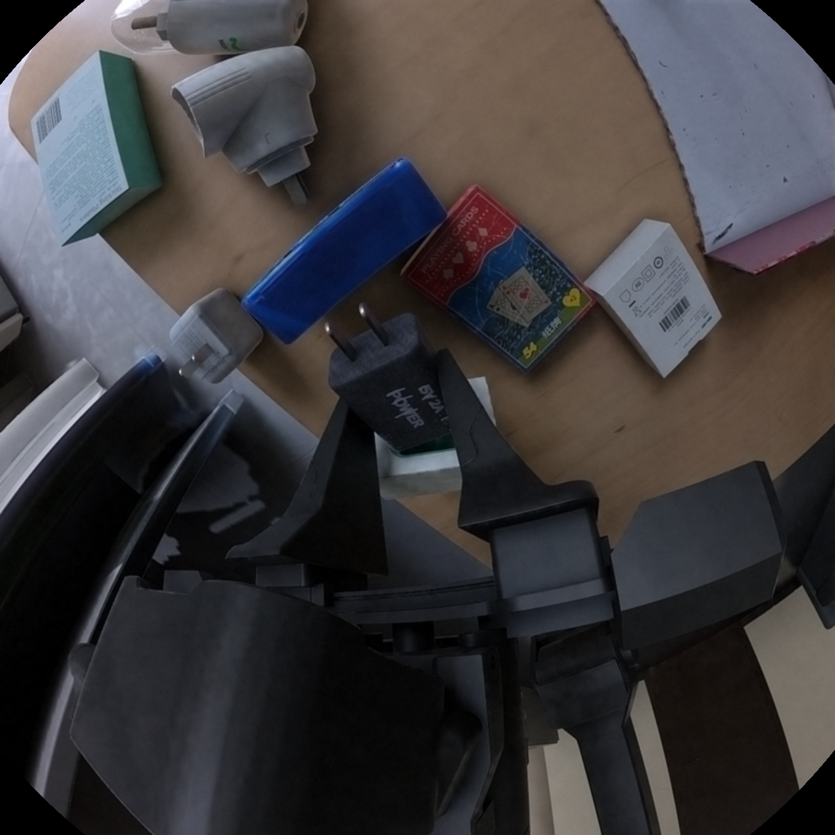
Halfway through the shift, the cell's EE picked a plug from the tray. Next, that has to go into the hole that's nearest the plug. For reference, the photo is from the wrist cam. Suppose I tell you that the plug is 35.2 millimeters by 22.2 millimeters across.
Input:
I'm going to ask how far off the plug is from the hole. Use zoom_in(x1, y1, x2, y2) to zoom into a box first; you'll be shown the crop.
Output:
zoom_in(290, 300, 500, 510)
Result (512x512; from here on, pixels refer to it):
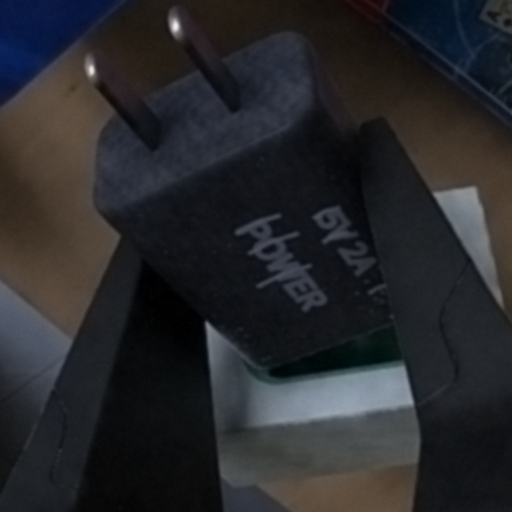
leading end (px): [335, 294]
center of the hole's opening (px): [349, 305]
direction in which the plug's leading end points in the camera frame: [0.44, 0.54, 0.72]
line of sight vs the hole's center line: 25.6°
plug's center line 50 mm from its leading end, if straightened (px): [279, 121]
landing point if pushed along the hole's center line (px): [341, 311]
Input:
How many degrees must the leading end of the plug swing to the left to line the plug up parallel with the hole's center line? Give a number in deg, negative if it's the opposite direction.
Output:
+13.9
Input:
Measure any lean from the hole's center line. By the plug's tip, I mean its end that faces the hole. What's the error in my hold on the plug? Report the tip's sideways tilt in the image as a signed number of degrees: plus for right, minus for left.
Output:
13.9°
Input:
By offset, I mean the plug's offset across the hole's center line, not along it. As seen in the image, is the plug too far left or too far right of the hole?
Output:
Too far left
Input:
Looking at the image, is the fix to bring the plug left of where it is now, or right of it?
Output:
The fix is to bring it right.
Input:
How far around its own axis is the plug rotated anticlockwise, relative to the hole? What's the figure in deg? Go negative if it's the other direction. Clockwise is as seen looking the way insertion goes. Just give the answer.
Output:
+4.1
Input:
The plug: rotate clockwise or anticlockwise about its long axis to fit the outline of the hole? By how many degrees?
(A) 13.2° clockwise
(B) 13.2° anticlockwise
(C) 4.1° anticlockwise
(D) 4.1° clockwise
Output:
D
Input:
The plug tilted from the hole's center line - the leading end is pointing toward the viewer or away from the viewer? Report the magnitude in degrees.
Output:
toward, 14.3°
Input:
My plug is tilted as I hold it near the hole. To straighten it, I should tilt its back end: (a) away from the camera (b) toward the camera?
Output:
b
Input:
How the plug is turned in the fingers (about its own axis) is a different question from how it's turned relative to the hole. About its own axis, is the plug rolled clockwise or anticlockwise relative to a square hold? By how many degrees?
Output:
anticlockwise, 5.0°
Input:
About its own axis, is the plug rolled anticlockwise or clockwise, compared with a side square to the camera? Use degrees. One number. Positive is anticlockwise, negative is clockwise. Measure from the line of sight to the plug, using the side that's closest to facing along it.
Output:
-22.6
